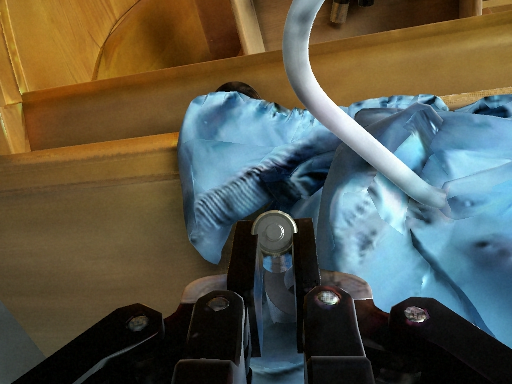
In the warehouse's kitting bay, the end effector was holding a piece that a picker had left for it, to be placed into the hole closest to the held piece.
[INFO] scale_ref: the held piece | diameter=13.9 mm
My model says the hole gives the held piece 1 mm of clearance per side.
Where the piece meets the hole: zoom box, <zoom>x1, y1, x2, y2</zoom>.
<zoom>160, 130, 350, 320</zoom>
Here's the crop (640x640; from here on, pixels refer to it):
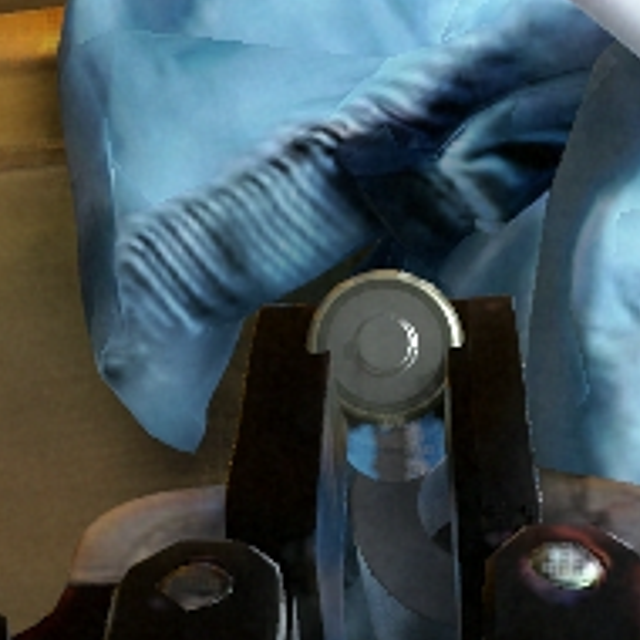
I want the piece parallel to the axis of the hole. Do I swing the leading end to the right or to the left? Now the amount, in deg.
right, 1 degree
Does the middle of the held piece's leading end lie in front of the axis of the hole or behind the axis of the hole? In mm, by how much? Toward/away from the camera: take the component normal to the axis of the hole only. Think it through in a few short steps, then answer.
Leading end at x=393, y=421, hole at x=478, y=502
Gap along the axis ≈ 33.0 mm
Pushed straight in, it lands at x=403, y=512
Its miss has a component of 8.0 px toward the viewer
Scale that way ≈ 7.27 px/mm
Offset = 8.0 / 7.27 = 1.1 mm
Answer: in front, 1.1 mm
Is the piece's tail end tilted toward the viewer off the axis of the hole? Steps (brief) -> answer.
If it were straight, the piece would be seen about 21° from end-on
It's seen about 8° from end-on
Its tail end leans 21 - 8 = 13° toward the viewer, so its leading end points away from the viewer
Answer: yes
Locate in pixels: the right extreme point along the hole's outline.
x=538, y=500
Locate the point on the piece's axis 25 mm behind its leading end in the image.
x=389, y=388
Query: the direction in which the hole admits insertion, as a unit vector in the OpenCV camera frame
[0.07, 0.48, 0.88]
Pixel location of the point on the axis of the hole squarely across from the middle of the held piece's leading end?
x=480, y=410
